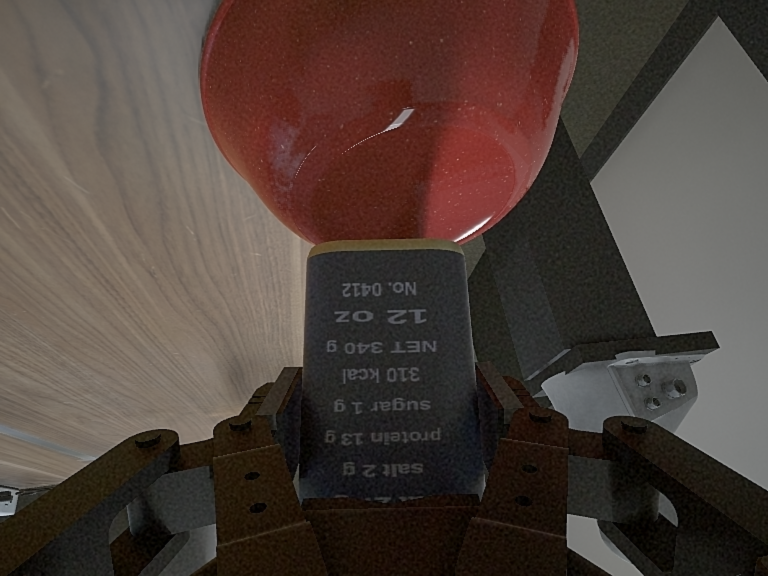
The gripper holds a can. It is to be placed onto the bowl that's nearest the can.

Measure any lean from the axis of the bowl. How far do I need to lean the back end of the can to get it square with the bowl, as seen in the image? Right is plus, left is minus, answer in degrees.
9°
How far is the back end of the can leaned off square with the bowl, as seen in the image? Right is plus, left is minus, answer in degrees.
-9°
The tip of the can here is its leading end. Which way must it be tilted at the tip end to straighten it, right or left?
left
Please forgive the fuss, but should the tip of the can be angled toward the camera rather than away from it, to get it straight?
No
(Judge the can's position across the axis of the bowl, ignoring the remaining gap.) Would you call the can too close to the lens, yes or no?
Yes
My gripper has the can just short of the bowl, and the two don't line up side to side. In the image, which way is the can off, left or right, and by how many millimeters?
Left, 15.5 mm
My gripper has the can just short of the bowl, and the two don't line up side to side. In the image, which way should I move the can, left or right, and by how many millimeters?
Right, 15.5 mm
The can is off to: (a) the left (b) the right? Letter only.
a
